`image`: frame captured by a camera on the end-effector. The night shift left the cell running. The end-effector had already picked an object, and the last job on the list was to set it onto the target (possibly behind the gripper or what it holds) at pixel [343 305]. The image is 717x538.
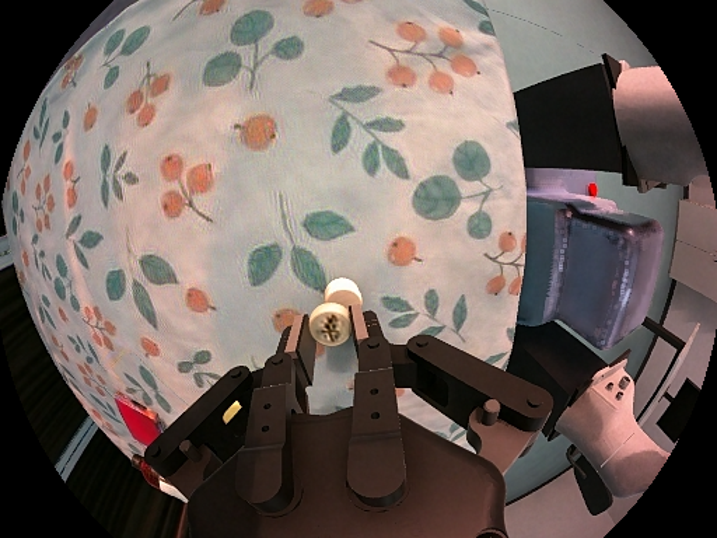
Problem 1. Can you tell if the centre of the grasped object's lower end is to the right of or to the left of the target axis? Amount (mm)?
Left, 8 mm
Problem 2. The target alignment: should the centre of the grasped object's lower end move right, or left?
Right
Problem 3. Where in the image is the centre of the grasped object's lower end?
[331, 320]
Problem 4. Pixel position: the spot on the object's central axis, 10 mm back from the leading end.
[330, 329]
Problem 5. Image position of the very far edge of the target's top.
[343, 321]
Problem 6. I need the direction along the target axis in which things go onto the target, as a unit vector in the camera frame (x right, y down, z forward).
[-0.09, -0.32, 0.94]
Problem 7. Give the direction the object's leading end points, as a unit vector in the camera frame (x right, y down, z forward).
[-0.08, -0.29, 0.95]
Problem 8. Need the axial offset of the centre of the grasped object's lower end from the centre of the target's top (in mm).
16 mm
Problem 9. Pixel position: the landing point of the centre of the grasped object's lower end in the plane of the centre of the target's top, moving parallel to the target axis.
[331, 307]
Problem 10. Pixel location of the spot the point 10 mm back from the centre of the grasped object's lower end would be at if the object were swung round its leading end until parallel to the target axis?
[331, 330]
